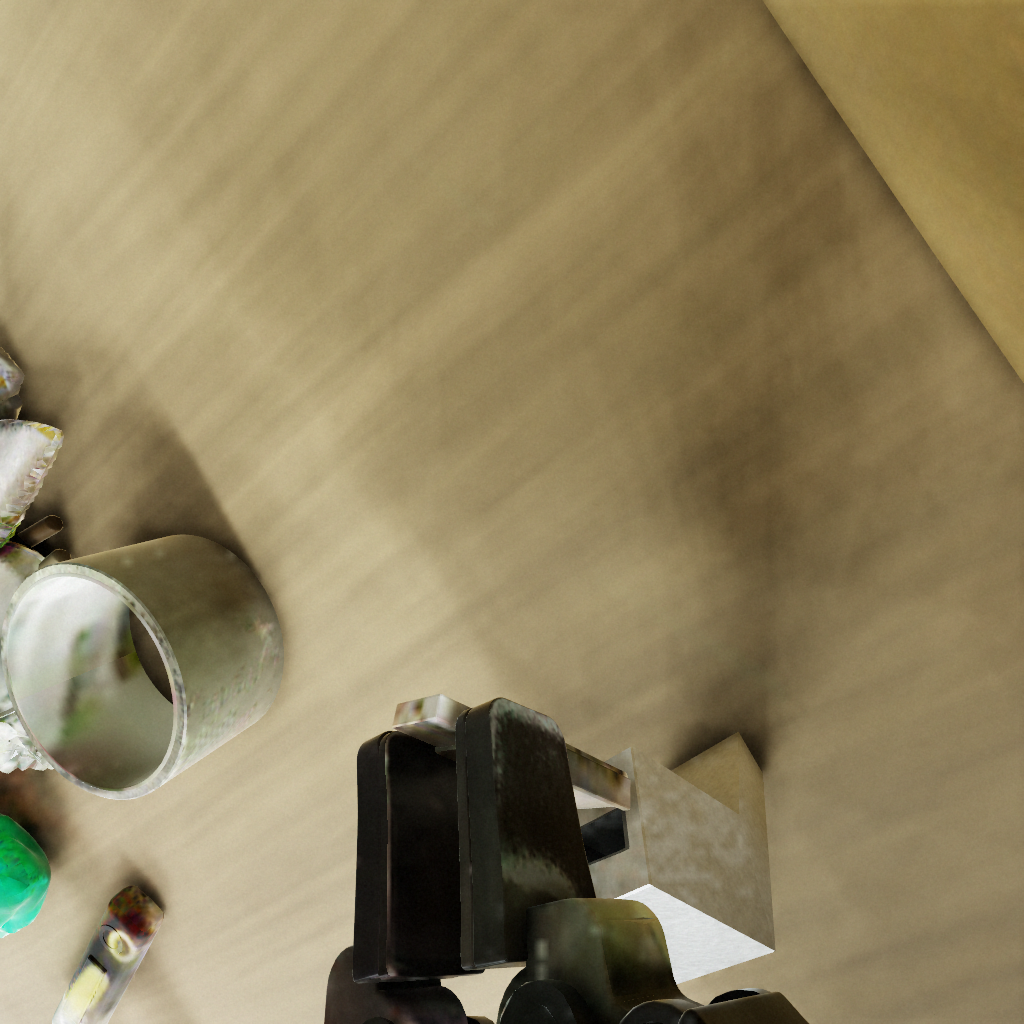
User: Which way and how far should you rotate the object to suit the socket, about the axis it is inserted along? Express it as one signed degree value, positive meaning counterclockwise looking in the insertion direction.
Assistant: +16.4°

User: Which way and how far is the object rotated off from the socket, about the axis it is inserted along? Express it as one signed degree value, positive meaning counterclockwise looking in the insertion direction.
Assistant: -16.4°

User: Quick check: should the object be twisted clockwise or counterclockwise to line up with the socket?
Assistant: counterclockwise

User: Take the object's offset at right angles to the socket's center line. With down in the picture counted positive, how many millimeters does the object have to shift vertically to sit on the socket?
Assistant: 9 mm

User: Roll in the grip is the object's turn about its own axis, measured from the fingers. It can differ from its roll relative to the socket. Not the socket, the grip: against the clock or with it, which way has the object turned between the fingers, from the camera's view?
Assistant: with

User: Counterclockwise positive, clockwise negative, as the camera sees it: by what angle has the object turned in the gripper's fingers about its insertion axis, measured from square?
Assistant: -14.6°

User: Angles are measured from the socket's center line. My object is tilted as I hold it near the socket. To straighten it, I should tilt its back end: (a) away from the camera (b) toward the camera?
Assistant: a

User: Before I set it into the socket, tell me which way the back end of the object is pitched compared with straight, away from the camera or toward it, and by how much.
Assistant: Toward the camera by 10.6°

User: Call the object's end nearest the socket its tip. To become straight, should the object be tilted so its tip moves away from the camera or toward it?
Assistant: It should be tilted so its tip moves toward the camera.

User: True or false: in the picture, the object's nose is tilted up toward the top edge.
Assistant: True

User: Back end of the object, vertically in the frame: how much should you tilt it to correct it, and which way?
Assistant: 4.4°, up

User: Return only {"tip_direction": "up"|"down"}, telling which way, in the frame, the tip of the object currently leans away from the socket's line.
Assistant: {"tip_direction": "up"}
